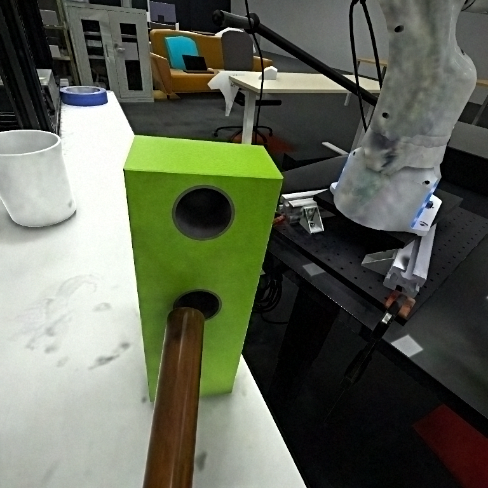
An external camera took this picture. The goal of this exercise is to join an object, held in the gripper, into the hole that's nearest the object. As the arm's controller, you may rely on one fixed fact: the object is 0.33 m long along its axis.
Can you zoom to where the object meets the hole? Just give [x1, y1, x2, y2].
[110, 270, 290, 450]
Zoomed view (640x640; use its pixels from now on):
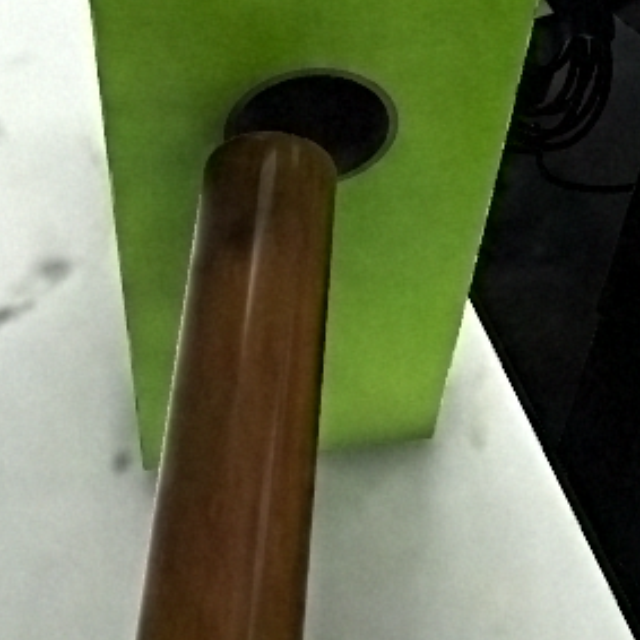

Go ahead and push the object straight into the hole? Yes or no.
No. Swing the object's tail end 7° right and 9° towards the camera, pivoting on its leading end. Move the object 5 mm right. Then guide it straight in.

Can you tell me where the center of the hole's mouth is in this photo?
(312, 130)

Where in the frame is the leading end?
(273, 156)

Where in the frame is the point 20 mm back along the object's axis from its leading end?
(255, 318)

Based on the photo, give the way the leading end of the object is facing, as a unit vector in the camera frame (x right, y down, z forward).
[-0.04, -0.73, 0.68]

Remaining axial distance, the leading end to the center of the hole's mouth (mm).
4 mm

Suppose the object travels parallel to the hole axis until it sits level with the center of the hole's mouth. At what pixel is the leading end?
(272, 128)

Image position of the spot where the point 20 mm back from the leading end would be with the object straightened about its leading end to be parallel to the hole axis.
(276, 303)
